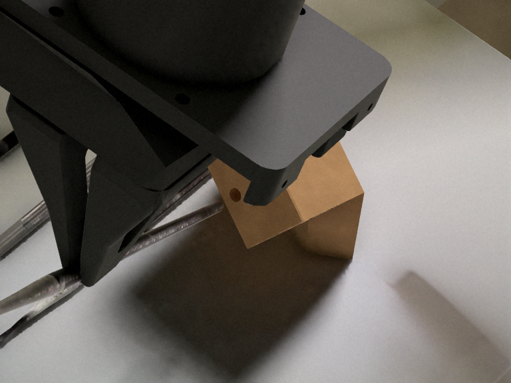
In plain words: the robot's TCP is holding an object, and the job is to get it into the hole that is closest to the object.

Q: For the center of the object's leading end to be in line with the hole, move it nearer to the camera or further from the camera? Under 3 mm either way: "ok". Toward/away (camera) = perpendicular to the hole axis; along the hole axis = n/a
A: ok
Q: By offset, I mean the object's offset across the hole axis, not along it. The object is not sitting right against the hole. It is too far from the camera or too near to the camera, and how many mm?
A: Too far from the camera, by 1.8 mm.
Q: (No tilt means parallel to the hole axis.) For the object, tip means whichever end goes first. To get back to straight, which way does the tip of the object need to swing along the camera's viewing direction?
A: Toward the camera
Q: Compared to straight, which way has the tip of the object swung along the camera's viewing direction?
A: Away from the camera
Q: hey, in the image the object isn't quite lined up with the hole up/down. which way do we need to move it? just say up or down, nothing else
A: up
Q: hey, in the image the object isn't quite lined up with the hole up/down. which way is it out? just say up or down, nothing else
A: down
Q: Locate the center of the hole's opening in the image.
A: (235,195)
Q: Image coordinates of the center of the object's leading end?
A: (220,205)
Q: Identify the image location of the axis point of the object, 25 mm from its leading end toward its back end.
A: (191,218)
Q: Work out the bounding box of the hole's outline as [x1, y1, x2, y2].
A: [229, 188, 241, 202]
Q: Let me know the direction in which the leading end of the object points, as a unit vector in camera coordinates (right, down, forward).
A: [0.37, -0.17, 0.91]
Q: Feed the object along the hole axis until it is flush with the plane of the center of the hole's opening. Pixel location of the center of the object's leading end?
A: (233,199)
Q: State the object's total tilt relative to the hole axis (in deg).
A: 17
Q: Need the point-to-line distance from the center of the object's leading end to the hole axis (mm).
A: 2.2
